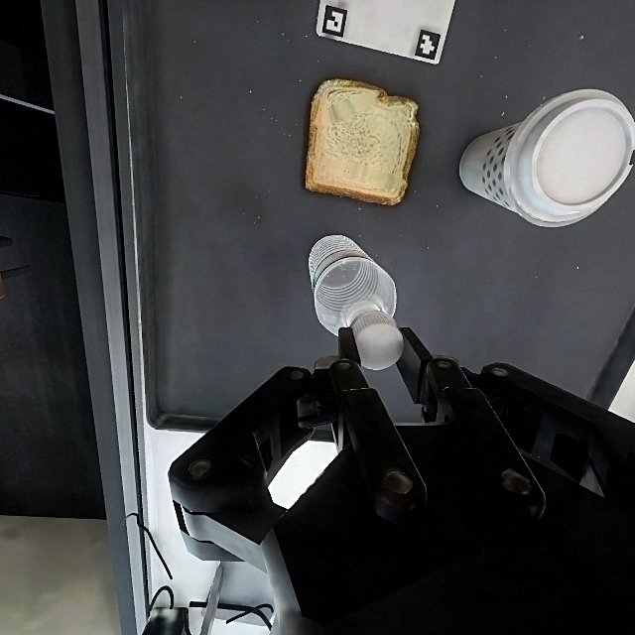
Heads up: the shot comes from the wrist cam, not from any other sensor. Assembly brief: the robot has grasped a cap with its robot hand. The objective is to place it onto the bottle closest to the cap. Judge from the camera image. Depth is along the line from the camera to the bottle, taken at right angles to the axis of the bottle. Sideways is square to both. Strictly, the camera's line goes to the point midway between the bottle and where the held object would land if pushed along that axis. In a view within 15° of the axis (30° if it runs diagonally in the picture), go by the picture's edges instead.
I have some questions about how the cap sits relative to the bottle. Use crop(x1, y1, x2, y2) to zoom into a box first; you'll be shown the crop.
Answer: crop(320, 270, 420, 370)
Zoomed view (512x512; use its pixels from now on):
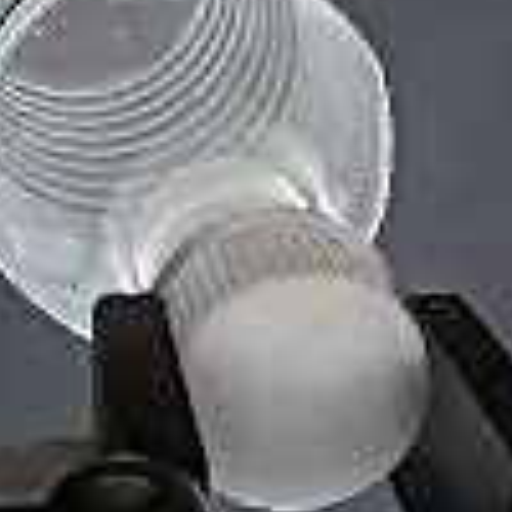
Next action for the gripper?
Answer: Move the cap 0.46 cm farther from the camera. Then push it straight on.
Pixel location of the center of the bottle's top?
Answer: (242, 283)
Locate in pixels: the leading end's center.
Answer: (268, 328)
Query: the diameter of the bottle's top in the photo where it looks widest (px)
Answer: 192
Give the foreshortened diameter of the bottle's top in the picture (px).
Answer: 169
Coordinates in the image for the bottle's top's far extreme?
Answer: (280, 358)
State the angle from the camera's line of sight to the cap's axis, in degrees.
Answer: 26
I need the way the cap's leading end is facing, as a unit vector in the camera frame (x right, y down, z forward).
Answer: [-0.03, -0.36, 0.93]
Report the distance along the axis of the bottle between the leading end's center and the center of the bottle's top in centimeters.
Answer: 2.17 cm
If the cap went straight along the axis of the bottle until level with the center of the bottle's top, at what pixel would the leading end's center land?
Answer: (229, 250)
